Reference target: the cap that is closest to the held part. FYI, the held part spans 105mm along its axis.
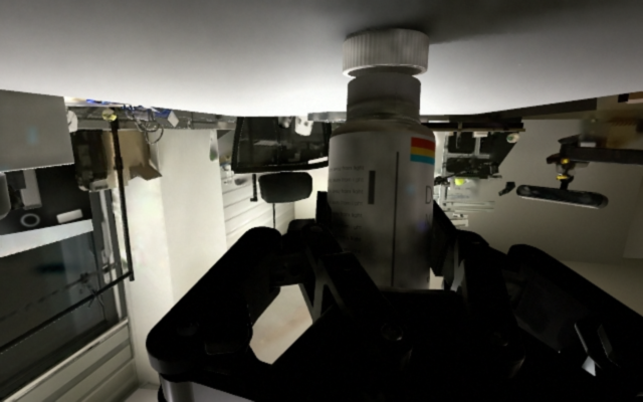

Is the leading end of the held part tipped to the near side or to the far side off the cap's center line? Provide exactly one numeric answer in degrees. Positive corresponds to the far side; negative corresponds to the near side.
+12
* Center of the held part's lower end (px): (383, 86)
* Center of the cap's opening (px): (383, 73)
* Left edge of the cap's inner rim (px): (347, 74)
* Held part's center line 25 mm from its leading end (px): (381, 137)
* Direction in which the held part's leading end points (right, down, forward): [0.04, -1.00, -0.01]
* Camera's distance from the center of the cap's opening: 17.0 cm
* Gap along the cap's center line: 6.0 mm
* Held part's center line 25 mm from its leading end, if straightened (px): (381, 138)
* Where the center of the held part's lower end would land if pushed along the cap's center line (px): (383, 73)
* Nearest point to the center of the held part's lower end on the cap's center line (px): (383, 86)
